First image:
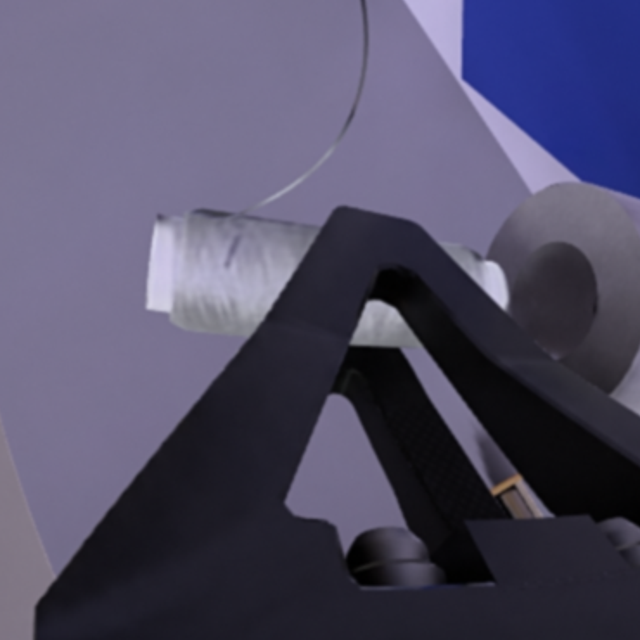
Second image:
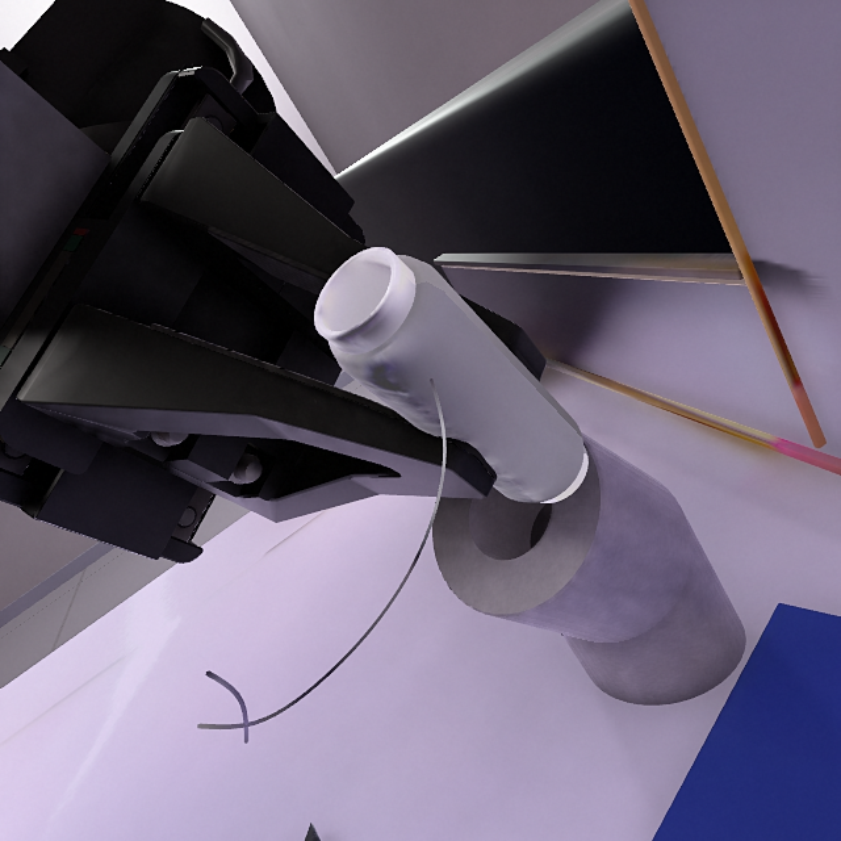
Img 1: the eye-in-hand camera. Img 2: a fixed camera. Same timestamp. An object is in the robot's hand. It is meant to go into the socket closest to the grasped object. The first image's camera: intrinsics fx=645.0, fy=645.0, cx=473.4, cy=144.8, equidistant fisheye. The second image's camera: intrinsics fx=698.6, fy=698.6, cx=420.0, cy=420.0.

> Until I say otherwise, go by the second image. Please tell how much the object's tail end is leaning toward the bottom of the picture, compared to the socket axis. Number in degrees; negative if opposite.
-8
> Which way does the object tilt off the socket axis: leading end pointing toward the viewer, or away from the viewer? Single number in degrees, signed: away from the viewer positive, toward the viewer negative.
3
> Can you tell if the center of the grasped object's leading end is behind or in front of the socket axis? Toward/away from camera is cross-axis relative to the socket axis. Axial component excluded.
in front
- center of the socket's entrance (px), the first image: (551, 300)
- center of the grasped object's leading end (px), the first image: (486, 300)
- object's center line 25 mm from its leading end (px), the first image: (355, 289)
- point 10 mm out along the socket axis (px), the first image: (507, 294)
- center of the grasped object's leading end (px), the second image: (552, 467)
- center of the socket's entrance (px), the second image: (508, 509)
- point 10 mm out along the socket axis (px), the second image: (477, 496)
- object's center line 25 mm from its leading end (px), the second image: (484, 406)
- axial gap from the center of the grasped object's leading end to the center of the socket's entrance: 3.0 mm
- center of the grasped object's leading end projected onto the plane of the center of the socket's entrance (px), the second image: (561, 472)
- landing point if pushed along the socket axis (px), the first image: (499, 302)
